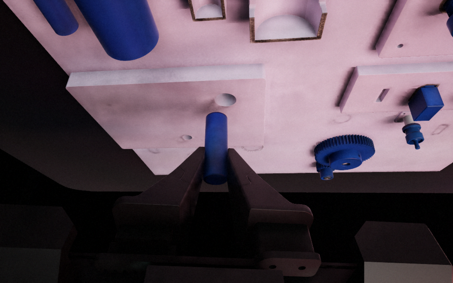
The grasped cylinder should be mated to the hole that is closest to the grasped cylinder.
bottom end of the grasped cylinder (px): [216, 118]
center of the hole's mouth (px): [225, 100]
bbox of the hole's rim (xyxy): [214, 93, 236, 106]
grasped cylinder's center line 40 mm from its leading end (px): [215, 167]
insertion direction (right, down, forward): [0.02, -0.89, 0.46]
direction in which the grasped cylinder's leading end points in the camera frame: [-0.01, -0.83, 0.56]
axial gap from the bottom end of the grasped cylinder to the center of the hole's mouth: 21.8 mm

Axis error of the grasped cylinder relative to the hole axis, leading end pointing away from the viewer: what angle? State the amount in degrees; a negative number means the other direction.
+7

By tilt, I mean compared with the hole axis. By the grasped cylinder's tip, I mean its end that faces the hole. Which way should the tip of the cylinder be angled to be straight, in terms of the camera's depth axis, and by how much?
Toward the camera, 7°

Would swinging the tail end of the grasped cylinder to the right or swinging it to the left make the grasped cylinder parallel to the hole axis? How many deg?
left, 1°

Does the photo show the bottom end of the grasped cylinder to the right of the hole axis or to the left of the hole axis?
left

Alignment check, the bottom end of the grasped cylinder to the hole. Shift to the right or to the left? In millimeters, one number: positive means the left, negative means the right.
-6.1

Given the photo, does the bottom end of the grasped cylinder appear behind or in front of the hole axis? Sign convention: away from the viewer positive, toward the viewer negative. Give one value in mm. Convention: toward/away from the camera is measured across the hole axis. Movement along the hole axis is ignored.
-7.6
